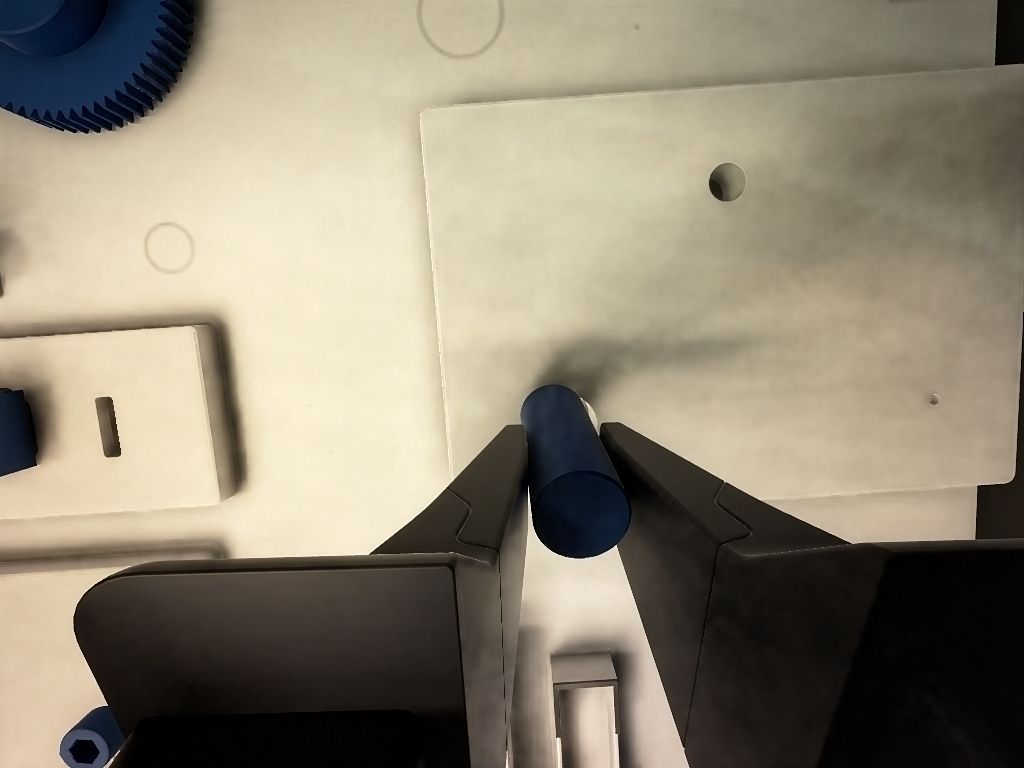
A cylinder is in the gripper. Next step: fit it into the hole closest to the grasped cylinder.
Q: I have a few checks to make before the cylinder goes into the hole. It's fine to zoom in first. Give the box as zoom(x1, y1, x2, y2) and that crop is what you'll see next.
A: zoom(440, 310, 650, 520)
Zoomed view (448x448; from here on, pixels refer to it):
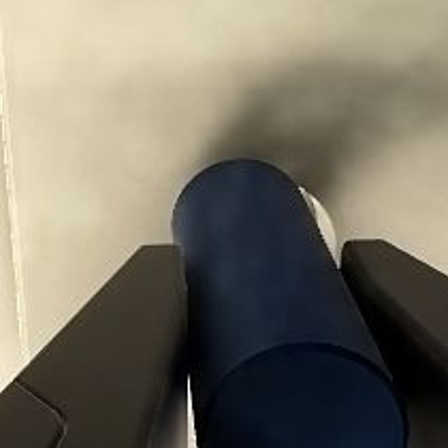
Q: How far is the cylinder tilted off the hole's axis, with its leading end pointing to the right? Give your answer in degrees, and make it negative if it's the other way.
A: -1
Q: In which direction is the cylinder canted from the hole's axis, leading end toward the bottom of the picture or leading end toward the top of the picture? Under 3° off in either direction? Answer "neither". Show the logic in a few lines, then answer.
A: Leading end at [239, 223]
30 mm back along its center line: [271, 333]
If it were straight, that would be at [266, 281]
The difference has a component of 53.1 px toward the bottom of the picture
At about 10.52 px/mm, that's 53.1 / 10.52 = 5.0 mm
Its back end leans asin(5.0 / 30) = 10° that way, so its leading end points toward the top of the picture
Final answer: up
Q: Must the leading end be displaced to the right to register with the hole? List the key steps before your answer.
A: Leading end at [239, 223], hole at [266, 248]
Gap along the axis ≈ 2.7 mm
Pushed straight in, it lands at [237, 219]
Its miss has a component of 28.7 px to the left
Scale that way ≈ 8.18 px/mm
Offset = 28.7 / 8.18 = 3.5 mm
Final answer: yes
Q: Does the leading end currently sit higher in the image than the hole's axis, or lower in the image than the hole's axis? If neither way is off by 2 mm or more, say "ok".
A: higher
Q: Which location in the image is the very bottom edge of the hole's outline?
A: [265, 315]
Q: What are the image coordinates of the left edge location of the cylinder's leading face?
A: [171, 223]
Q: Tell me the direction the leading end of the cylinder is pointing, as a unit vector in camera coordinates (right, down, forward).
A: [-0.02, -0.29, 0.96]
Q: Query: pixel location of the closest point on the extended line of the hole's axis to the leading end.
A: [268, 252]
